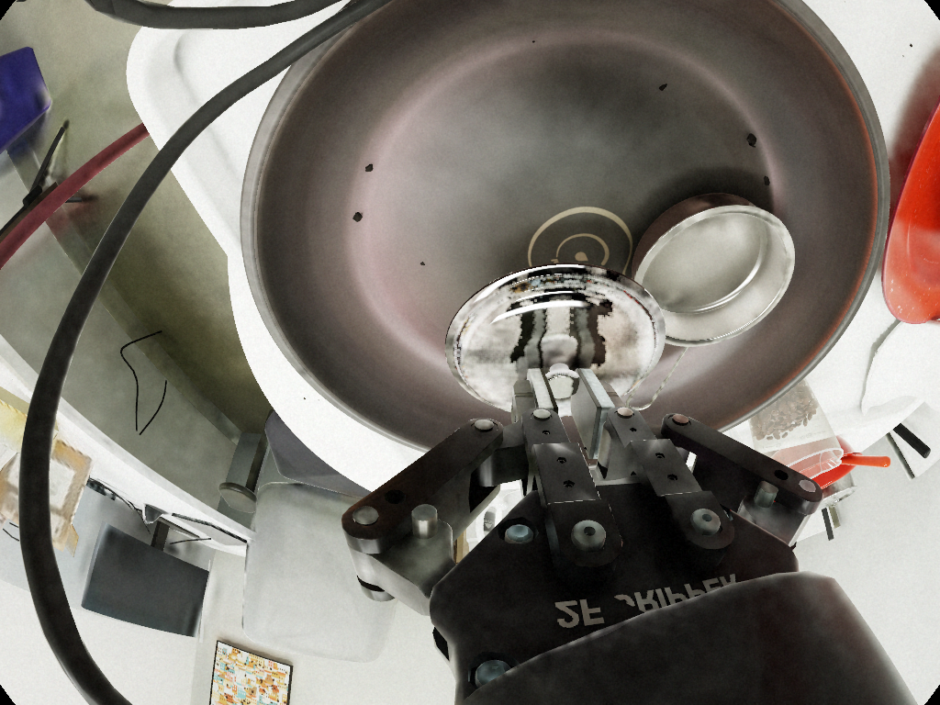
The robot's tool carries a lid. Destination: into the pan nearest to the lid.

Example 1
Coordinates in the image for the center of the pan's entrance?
(598, 335)

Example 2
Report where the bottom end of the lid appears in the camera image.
(557, 353)

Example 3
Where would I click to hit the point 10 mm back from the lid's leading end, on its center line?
(559, 371)

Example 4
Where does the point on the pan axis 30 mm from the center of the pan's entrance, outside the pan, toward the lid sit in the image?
(609, 392)

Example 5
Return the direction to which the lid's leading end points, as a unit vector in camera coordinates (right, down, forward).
[0.05, -0.75, 0.66]

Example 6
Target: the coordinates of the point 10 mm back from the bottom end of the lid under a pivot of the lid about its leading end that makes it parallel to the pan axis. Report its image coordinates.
(559, 372)

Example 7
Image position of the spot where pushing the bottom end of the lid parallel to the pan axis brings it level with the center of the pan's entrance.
(555, 343)

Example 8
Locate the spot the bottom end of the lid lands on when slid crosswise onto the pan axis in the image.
(600, 346)

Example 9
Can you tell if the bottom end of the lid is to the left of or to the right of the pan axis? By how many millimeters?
19 mm left

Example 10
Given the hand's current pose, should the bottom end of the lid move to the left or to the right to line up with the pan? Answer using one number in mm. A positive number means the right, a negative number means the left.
19

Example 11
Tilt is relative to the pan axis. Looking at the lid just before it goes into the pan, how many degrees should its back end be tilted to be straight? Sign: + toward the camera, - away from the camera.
-2°

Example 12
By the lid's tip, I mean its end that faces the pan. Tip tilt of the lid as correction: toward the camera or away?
As correction, the tip should be tilted 2° toward the camera.

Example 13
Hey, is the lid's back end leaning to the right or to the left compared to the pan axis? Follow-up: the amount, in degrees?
0°
